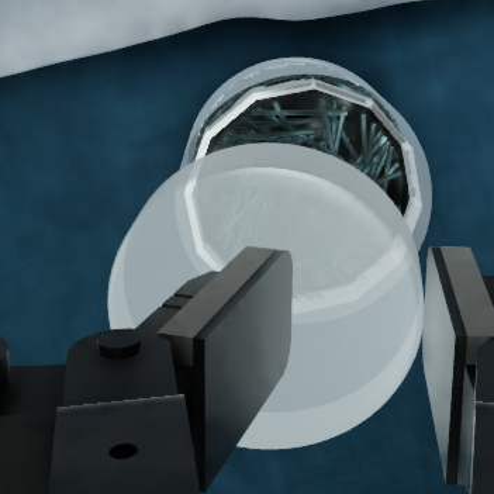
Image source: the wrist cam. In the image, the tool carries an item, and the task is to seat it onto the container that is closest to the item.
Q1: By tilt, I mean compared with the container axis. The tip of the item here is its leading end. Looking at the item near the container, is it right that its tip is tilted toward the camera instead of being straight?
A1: Yes

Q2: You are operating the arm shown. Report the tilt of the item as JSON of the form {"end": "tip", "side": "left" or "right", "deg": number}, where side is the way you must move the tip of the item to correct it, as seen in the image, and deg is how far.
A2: {"end": "tip", "side": "left", "deg": 8}

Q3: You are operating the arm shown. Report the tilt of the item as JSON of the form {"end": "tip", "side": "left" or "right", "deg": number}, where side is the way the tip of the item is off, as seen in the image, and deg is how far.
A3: {"end": "tip", "side": "right", "deg": 8}

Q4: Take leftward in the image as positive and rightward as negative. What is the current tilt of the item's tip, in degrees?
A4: -8°

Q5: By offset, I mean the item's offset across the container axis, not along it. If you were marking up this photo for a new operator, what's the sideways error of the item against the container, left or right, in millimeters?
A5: Left, 9 mm

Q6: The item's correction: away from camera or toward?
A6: Toward the camera.
